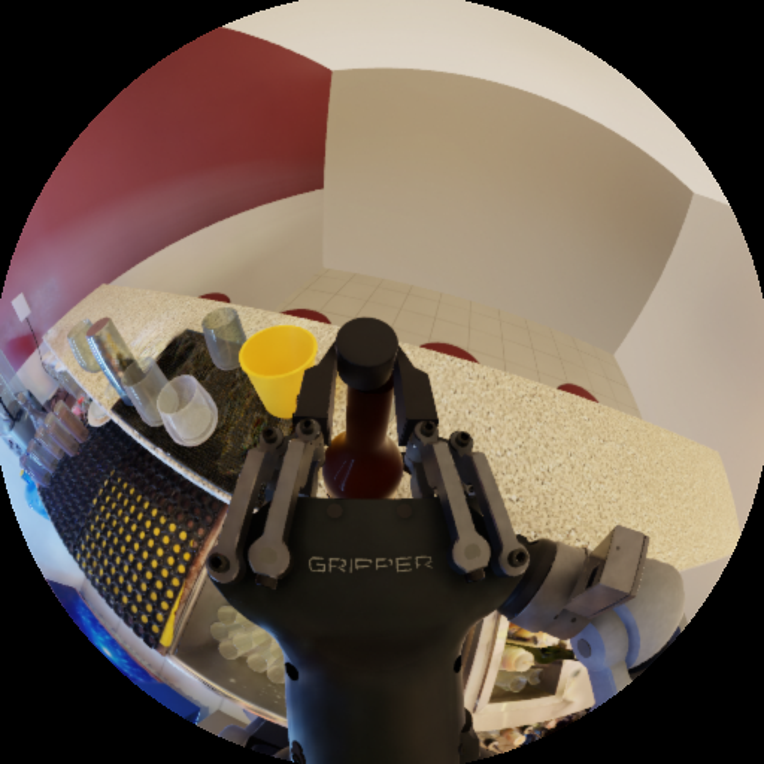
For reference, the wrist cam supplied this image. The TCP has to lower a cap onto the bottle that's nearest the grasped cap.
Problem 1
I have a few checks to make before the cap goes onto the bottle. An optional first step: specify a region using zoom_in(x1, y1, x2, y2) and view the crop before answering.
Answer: zoom_in(300, 300, 450, 450)
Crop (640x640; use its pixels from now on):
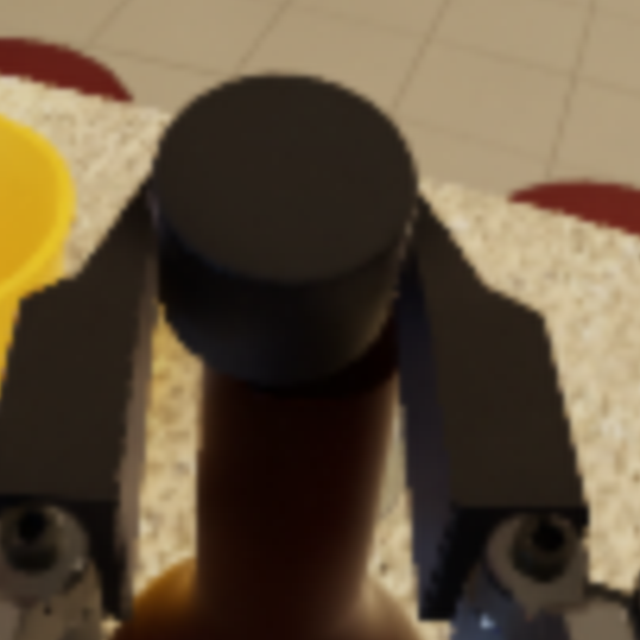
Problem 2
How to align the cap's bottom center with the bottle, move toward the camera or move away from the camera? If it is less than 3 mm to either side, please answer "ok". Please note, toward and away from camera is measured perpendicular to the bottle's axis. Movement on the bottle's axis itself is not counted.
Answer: ok
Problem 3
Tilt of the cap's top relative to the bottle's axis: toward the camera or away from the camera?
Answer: Toward
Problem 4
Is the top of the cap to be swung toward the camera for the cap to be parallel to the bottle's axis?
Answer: No
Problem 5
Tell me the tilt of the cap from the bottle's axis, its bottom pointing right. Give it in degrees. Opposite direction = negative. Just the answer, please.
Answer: -1
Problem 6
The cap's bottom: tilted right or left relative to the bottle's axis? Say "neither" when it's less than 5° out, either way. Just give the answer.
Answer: neither
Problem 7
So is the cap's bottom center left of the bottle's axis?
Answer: Yes
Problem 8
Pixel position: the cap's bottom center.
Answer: (274, 279)
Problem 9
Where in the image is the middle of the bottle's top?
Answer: (307, 321)
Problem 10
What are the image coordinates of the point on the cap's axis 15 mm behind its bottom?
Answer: (281, 213)
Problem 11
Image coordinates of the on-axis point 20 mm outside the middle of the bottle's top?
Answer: (319, 206)
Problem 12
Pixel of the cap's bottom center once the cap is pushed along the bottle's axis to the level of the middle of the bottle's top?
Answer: (272, 308)
